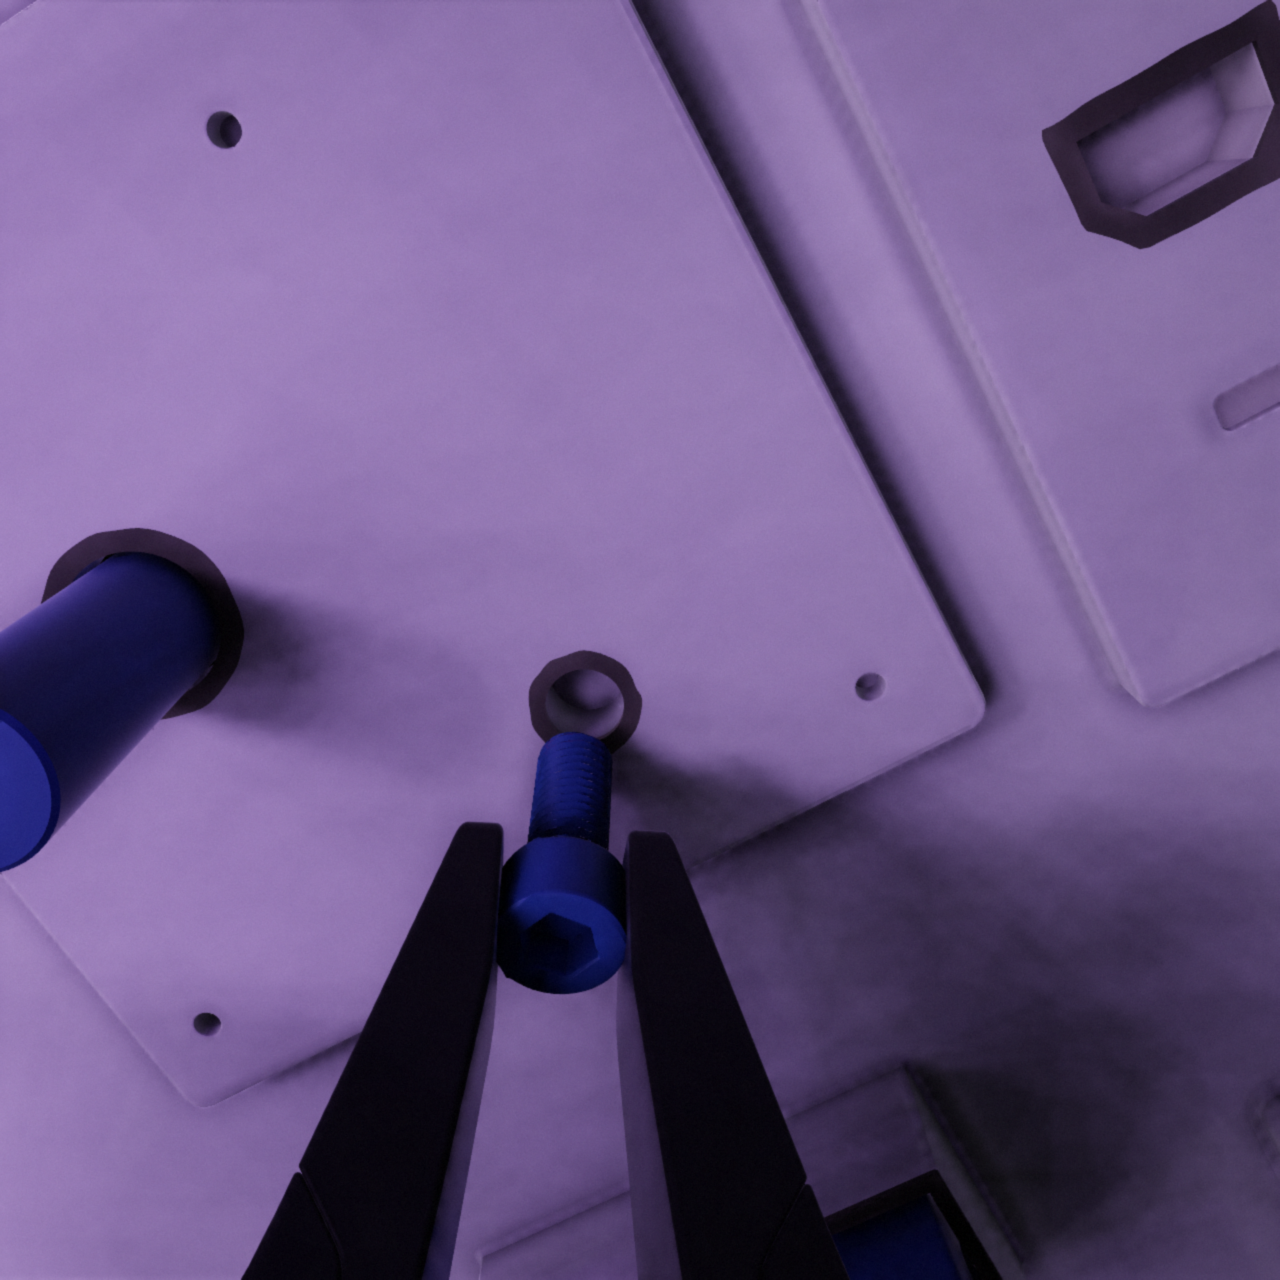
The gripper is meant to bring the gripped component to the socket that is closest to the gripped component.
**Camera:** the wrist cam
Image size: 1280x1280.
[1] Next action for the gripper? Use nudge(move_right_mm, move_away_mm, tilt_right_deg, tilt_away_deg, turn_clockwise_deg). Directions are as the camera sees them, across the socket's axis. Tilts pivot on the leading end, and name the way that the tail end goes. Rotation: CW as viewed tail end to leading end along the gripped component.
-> nudge(0.4, -4.5, 0, -11, 0)

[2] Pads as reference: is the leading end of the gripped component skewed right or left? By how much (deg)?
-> right, 2.8°
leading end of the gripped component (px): (575,758)
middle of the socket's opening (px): (584,706)
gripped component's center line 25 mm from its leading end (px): (561,915)
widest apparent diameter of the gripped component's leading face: 74 px
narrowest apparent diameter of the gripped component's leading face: 61 px
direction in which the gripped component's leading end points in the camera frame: [0.01, -0.50, 0.87]
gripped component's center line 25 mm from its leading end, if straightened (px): (563,872)
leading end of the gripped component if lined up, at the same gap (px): (583,721)
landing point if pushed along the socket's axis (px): (577,742)
